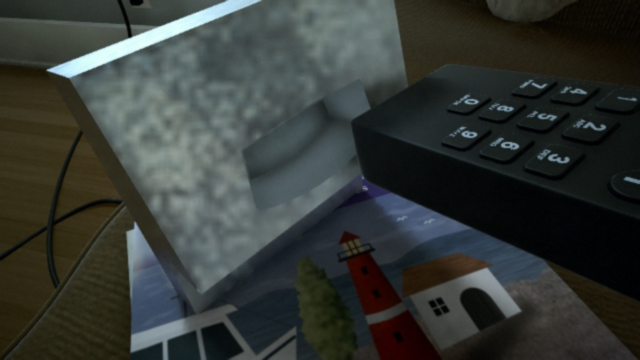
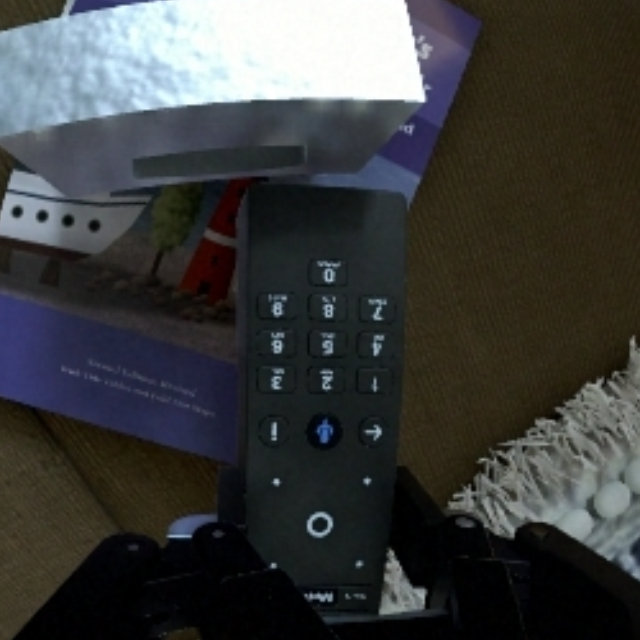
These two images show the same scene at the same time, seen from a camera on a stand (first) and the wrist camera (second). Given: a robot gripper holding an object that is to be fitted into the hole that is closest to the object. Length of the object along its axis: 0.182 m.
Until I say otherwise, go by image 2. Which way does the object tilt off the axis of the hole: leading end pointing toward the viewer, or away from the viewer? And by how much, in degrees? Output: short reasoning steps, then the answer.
If it were straight, the object would be seen about 77° from end-on
It's seen about 77° from end-on
Its tail end leans 77 - 77 = 0°
Final answer: 0°
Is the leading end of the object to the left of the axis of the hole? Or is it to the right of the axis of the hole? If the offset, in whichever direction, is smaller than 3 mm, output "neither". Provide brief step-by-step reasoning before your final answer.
Leading end at [322, 191], hole at [219, 162]
Gap along the axis ≈ 8.9 mm
Pushed straight in, it lands at [318, 162]
Its miss has a component of 98.4 px to the right
Scale that way ≈ 3.62 px/mm
Offset = 98.4 / 3.62 = 27.2 mm
Final answer: Right
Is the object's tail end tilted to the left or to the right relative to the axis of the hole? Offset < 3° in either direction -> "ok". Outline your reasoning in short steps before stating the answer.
Leading end at [322, 191]
50 mm back along its center line: [320, 365]
If it were straight, that would be at [336, 365]
The difference has a component of 15.6 px to the left
At about 3.5 px/mm, that's 15.6 / 3.5 = 4.5 mm
Its tail end leans asin(4.5 / 50) = 5° that way, so its leading end points to the right
Final answer: Left
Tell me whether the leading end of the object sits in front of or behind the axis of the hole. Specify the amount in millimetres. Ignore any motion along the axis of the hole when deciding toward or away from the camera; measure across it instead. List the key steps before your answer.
Image 2: leading end at [322, 191], hole at [219, 162]
Image 1: leading end at [404, 122], hole at [316, 145]
Let g be the gap along the axis, d the offset away from image 2's camera, and s the offset to the right in image 2
s ≈ 27.2 mm
In image 2 it looks 10.2 mm out along the axis: 0.96 g + 0.29 d - 0.03 s = 10.2
In image 1 it looks -14.6 mm across the axis (down is positive): 0.67 d - 0.74 s = -14.6
Solving: g = 9.0 mm, d = 8.3 mm
Final answer: 8.3 mm behind
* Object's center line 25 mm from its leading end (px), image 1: [473, 141]
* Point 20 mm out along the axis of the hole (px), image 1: [366, 160]
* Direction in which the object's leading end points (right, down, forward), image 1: [-0.58, -0.31, 0.75]
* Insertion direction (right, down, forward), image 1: [-0.64, -0.25, 0.73]
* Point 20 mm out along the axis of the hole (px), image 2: [226, 231]
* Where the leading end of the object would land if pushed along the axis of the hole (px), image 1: [382, 118]
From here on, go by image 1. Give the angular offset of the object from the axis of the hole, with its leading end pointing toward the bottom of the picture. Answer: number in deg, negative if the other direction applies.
-4
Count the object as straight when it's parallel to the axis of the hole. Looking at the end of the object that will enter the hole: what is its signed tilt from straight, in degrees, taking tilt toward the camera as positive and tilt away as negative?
-3°
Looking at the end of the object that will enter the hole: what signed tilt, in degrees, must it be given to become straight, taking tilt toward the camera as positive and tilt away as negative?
3°
